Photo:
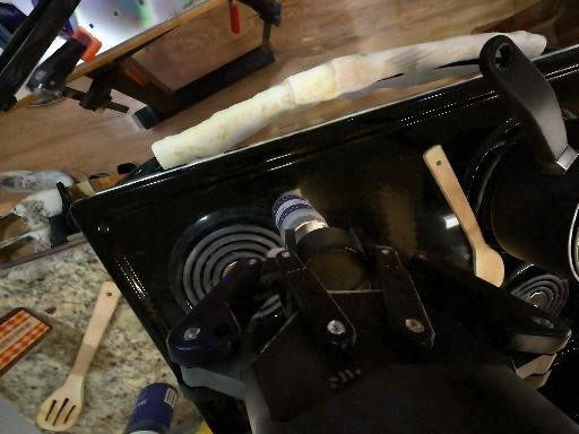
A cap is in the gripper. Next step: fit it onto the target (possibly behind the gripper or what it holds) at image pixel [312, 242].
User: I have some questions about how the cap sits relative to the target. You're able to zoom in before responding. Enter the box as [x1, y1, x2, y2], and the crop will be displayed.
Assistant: [280, 170, 400, 290]
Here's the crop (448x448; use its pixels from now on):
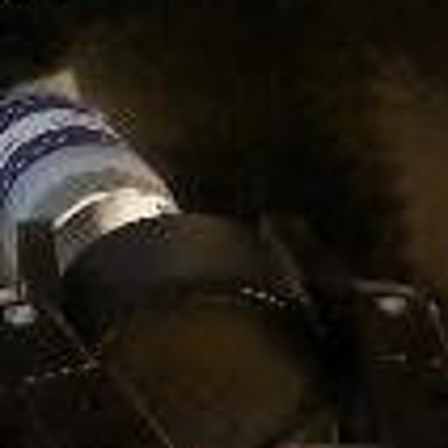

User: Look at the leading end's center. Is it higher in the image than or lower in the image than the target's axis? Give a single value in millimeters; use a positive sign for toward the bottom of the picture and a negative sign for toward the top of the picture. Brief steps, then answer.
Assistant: Leading end at x=171, y=311, target at x=119, y=270
Gap along the axis ≈ 33.8 mm
Pushed straight on, it lands at x=120, y=247
Its miss has a component of 23.1 px toward the top of the picture
Scale that way ≈ 4.14 px/mm
Offset = 23.1 / 4.14 = 5.6 mm
Answer: -5.6

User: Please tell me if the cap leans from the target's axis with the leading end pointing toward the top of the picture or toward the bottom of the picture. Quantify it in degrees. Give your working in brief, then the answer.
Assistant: Leading end at x=171, y=311
20 mm back along its center line: x=194, y=387
If it were straight, that would be at x=213, y=364
The difference has a component of 23.1 px toward the bottom of the picture
At about 5.48 px/mm, that's 23.1 / 5.48 = 4.2 mm
Its tail end leans asin(4.2 / 20) = 12° that way, so its leading end points toward the top of the picture
Answer: up, 12°

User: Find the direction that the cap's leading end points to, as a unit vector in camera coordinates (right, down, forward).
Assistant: [-0.04, -0.47, 0.88]
